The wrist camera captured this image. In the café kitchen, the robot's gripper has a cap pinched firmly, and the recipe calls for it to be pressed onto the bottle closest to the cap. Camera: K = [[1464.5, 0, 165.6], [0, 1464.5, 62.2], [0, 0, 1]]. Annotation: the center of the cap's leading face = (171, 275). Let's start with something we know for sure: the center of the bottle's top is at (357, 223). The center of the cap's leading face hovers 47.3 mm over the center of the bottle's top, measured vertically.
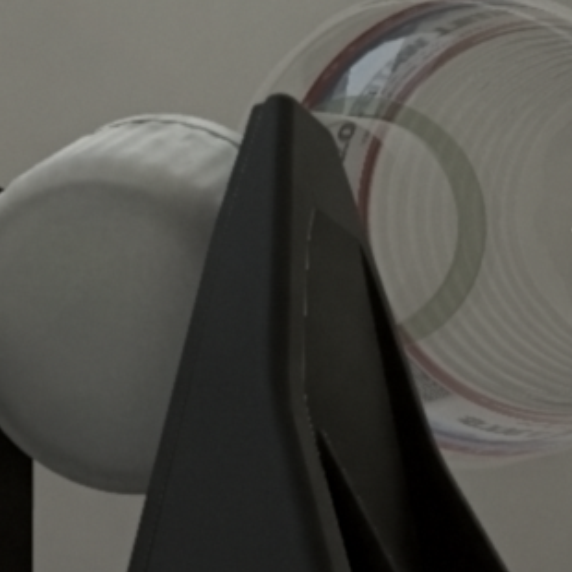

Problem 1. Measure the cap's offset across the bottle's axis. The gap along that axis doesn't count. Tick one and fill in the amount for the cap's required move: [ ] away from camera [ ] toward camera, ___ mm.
Away from camera, 2.0 mm
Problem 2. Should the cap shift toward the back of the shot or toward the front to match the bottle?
Toward the back
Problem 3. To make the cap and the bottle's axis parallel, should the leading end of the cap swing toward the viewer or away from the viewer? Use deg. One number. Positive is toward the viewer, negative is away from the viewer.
10
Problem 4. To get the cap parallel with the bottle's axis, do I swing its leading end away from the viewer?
no
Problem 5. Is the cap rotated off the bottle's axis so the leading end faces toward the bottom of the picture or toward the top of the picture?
up
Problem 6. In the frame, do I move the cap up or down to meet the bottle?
up
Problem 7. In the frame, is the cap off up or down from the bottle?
down
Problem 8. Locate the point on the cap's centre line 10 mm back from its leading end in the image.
(132, 311)
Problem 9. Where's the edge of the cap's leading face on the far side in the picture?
(24, 289)
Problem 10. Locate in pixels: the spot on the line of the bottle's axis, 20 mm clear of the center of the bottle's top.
(283, 225)
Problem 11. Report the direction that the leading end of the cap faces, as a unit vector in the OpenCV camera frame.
[0.32, -0.16, 0.93]
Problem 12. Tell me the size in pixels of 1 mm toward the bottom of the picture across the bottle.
8.7
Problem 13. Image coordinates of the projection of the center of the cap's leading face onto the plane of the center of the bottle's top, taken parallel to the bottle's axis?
(376, 258)
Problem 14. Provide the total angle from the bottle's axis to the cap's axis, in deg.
18
